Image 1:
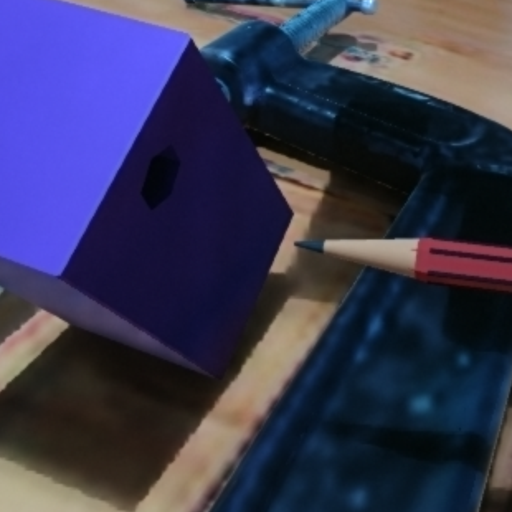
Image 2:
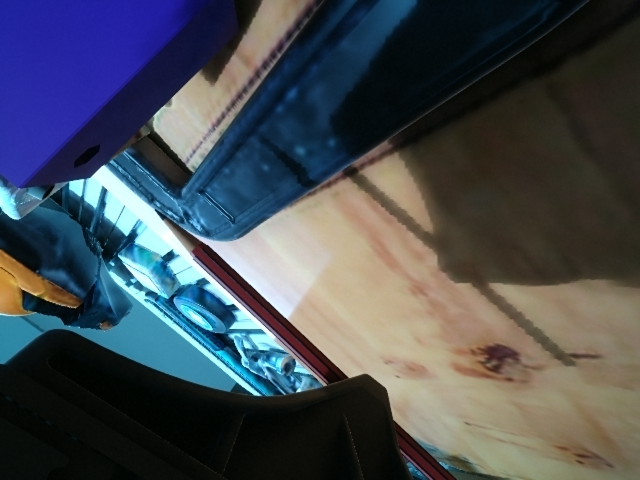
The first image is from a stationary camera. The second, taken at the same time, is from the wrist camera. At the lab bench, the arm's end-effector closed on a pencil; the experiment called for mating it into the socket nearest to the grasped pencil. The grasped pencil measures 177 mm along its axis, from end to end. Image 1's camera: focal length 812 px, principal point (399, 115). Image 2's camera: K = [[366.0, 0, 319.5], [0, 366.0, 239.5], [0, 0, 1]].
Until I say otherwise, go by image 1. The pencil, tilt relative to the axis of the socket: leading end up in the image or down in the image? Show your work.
Leading end at (294, 243)
20 mm back along its center line: (417, 258)
If it were straight, that would be at (411, 280)
The difference has a component of 23.3 px up in the image
At about 6.48 px/mm, that's 23.3 / 6.48 = 3.6 mm
Its back end leans asin(3.6 / 20) = 10° that way, so its leading end points down in the image
=> Down
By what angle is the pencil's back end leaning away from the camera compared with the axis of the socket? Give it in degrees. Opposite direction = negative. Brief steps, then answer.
If it were straight, the pencil would be seen about 72° from end-on
It's seen about 77° from end-on
Its back end leans 77 - 72 = 5° farther from the camera, so its leading end points closer to the camera
=> 5
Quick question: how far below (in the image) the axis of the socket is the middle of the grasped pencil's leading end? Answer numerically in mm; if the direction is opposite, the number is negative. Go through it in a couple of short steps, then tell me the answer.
Leading end at (294, 243), socket at (161, 177)
Gap along the axis ≈ 26.2 mm
Pushed straight in, it lands at (153, 198)
Its miss has a component of 22.4 px down in the image
Scale that way ≈ 6.0 px/mm
Offset = 22.4 / 6.0 = 3.7 mm
=> 3.7
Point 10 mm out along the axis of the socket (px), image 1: (213, 193)
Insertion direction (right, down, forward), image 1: [-0.94, -0.25, 0.24]
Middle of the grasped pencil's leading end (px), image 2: (155, 209)
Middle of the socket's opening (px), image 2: (87, 156)
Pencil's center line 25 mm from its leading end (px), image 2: (206, 257)
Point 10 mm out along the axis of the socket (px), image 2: (112, 178)
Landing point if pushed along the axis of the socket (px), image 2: (94, 154)
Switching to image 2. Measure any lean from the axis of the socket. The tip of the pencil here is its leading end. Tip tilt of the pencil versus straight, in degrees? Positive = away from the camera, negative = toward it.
+12°
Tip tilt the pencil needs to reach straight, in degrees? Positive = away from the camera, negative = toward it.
-12°
